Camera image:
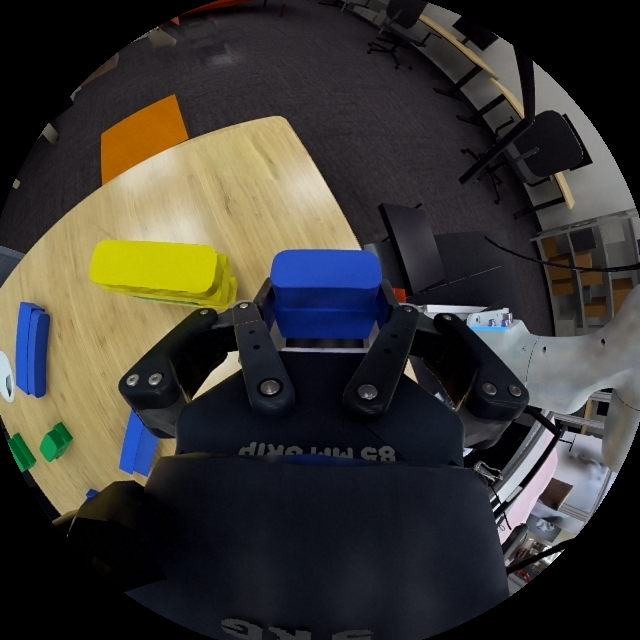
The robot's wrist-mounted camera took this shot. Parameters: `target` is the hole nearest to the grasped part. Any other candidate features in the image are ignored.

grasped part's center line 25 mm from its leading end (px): (325, 300)
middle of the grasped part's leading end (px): (325, 319)
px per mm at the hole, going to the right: 1.3
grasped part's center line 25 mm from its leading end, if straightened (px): (326, 299)
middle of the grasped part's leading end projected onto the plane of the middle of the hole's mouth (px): (325, 323)

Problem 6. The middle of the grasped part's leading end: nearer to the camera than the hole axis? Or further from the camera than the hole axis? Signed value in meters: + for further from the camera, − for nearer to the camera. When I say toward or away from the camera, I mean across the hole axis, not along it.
+0.0036
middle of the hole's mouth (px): (325, 327)
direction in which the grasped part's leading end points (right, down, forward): [0.02, 0.48, 0.88]
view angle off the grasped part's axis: 29°

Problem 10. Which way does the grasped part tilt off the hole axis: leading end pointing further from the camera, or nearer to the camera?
further

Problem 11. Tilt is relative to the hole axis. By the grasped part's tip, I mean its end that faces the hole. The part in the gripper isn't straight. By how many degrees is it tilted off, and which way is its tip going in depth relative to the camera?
3°, tip away from the camera
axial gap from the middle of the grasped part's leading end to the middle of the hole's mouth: 0.0062 m
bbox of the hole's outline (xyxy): [280, 308, 369, 348]
